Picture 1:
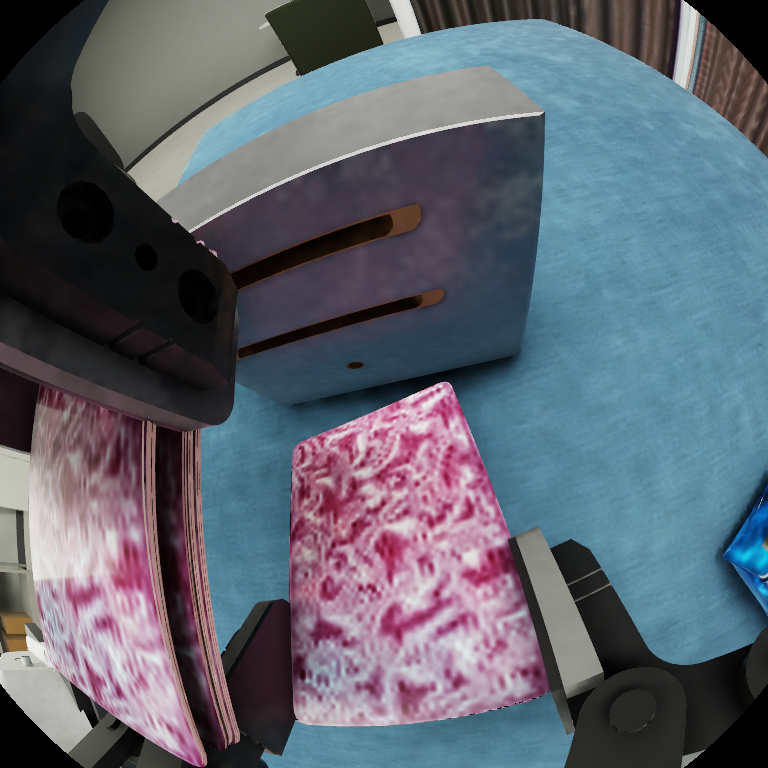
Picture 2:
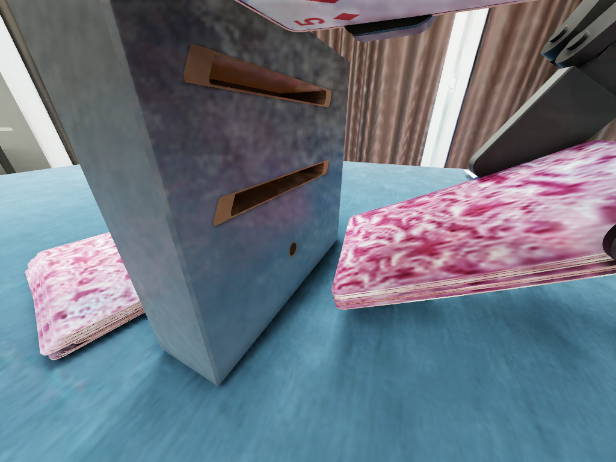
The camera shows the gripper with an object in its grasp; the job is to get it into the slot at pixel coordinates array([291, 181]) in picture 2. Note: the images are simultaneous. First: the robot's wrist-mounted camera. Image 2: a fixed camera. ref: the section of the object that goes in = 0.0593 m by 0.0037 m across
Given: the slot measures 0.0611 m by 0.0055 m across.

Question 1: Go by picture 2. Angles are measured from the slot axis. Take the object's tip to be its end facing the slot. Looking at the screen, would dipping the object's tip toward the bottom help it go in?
No

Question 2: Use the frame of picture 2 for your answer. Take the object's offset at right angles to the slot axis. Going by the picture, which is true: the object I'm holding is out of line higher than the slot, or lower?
lower

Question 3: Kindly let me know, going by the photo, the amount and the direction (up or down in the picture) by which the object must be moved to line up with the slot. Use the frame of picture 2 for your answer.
Up, 21.6 mm

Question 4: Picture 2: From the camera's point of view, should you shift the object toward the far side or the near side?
The near side

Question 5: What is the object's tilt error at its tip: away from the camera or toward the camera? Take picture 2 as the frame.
The tip is off by 2° away from the camera.

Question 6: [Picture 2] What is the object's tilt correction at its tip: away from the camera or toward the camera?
The tip needs 2° toward the camera.

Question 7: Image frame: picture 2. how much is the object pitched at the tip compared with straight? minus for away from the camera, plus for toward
-2°
